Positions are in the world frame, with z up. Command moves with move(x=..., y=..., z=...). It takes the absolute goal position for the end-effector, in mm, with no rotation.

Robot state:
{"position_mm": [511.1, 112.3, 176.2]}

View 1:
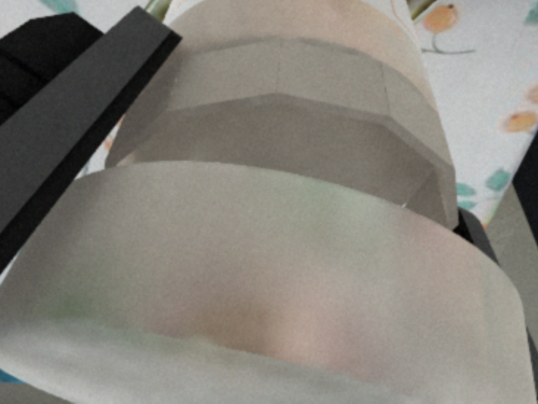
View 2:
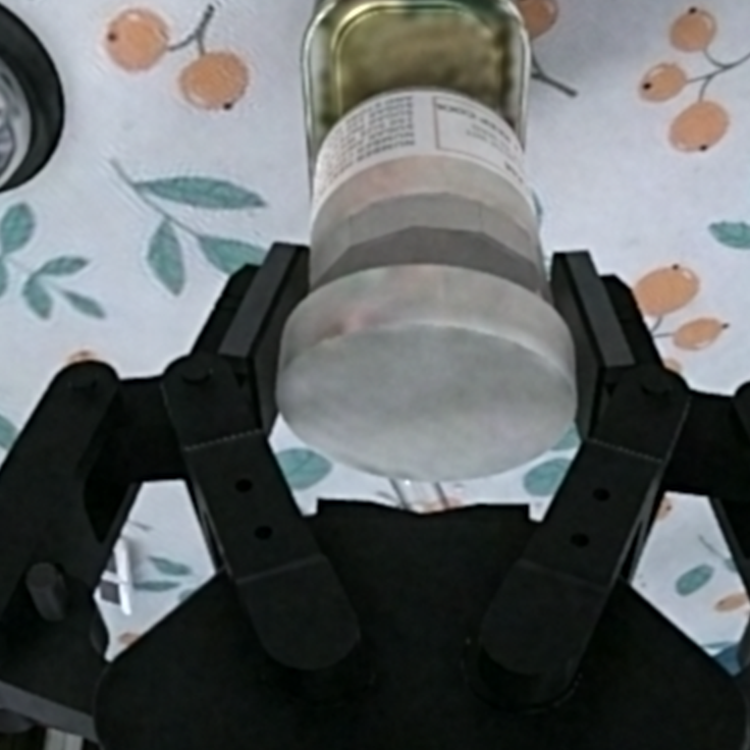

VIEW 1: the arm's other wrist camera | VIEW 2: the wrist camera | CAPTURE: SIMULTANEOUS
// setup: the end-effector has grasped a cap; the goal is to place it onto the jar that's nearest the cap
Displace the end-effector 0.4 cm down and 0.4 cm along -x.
move(x=507.1, y=112.3, z=172.2)
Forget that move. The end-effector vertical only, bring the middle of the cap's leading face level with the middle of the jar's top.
move(x=511.1, y=112.3, z=166.4)
